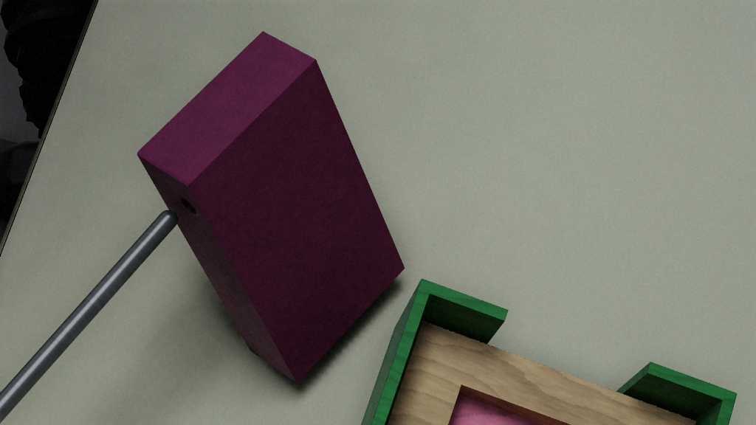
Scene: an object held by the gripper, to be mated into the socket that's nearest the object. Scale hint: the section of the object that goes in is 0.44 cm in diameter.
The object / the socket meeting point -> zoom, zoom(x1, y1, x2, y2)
zoom(50, 130, 220, 300)
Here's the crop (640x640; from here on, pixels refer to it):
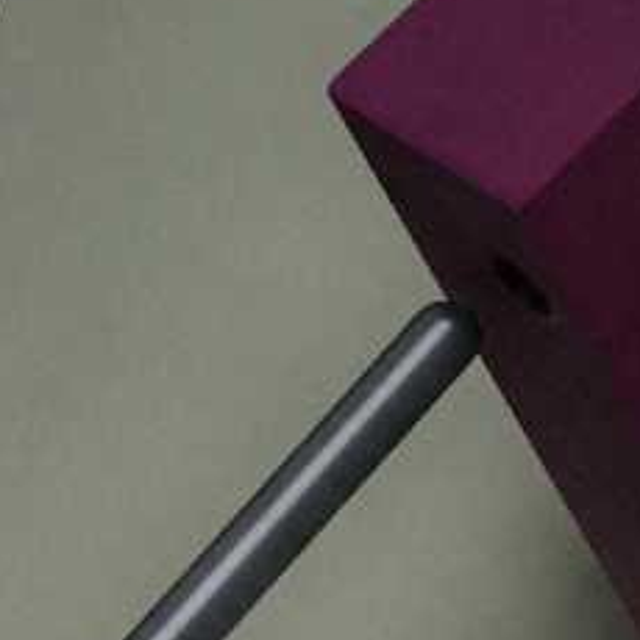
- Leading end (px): (468, 310)
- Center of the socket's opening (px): (520, 285)
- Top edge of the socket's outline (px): (489, 255)
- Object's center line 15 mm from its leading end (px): (307, 491)
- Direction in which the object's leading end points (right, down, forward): [0.60, -0.72, 0.36]
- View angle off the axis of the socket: 76°
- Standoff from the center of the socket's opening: 2 mm
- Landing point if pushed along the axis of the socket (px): (485, 293)

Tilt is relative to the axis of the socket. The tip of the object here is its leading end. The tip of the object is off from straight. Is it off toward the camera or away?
away

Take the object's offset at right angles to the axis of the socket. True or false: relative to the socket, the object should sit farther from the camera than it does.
False

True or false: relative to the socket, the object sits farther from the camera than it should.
True

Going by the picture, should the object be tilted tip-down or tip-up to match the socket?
tip-down

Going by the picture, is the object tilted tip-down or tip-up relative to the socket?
tip-up
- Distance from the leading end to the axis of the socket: 7 mm
